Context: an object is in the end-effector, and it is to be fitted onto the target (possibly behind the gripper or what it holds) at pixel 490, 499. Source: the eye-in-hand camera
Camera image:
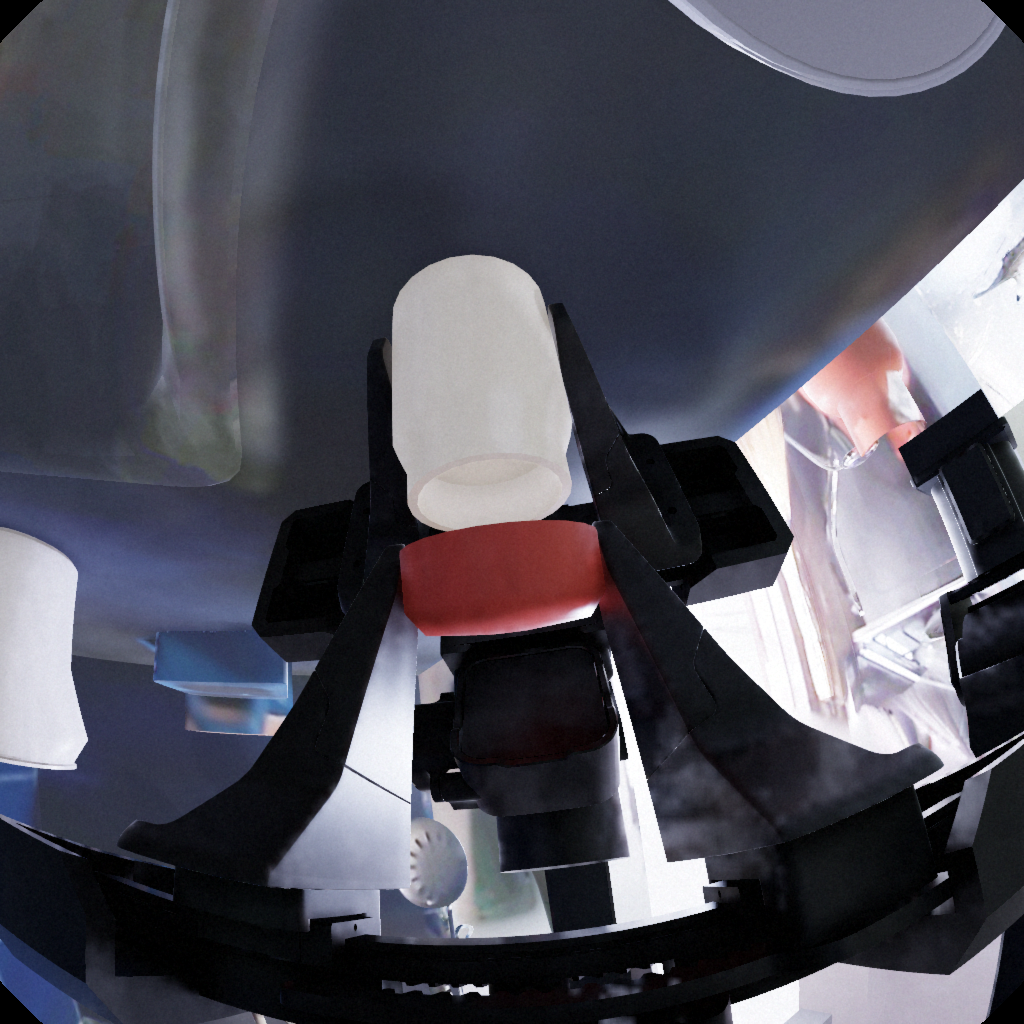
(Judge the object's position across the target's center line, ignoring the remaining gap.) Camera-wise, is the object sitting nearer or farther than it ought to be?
farther
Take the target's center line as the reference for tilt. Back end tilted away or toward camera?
away
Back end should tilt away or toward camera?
toward
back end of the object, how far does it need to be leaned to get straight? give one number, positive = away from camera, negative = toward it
-11°
